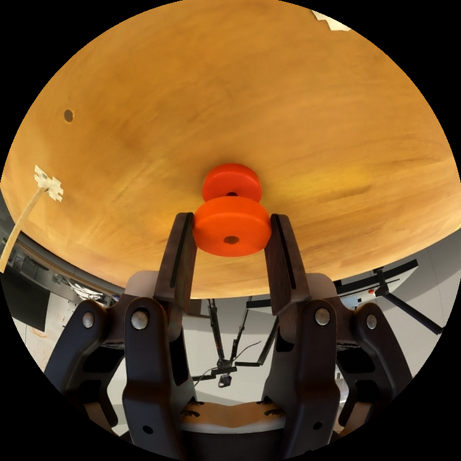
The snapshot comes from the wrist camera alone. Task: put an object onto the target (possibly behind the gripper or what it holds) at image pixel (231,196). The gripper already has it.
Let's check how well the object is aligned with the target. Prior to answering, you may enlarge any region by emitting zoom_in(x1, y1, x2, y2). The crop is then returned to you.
zoom_in(160, 140, 320, 300)
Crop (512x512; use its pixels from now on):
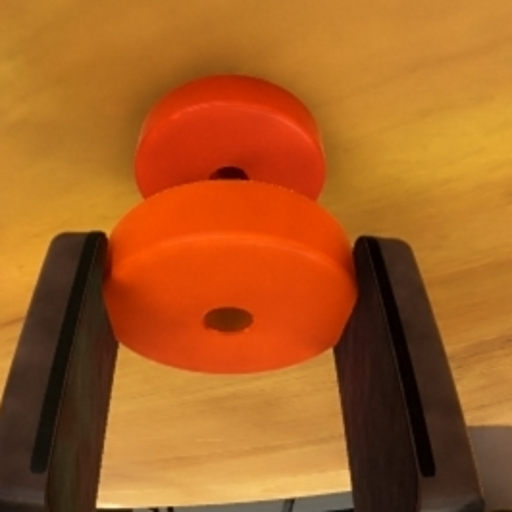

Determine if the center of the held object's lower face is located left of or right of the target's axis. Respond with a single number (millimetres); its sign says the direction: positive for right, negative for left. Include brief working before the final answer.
Leading end at (228, 265), target at (229, 181)
Gap along the axis ≈ 24.8 mm
Pushed straight on, it lands at (232, 154)
Its miss has a component of 1.6 px right
Scale that way ≈ 5.46 px/mm
Offset = 1.6 / 5.46 = 0.3 mm
So: 0.3

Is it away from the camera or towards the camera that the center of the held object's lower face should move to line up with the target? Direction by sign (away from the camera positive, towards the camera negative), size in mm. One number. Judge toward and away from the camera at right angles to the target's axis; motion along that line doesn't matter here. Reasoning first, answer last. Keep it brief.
Leading end at (228, 265), target at (229, 181)
Gap along the axis ≈ 24.8 mm
Pushed straight on, it lands at (232, 154)
Its miss has a component of 26.7 px towards the camera
Scale that way ≈ 3.95 px/mm
Offset = 26.7 / 3.95 = 6.8 mm
So: 6.8

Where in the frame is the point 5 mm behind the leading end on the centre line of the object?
(228, 293)

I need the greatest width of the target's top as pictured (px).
193 px

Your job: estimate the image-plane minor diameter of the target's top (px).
138 px

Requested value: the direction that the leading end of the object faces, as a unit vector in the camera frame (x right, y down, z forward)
[0.01, -0.83, 0.56]

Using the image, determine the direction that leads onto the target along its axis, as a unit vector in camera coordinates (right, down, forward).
[0.03, -0.83, 0.55]

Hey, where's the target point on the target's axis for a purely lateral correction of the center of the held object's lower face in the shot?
(225, 290)
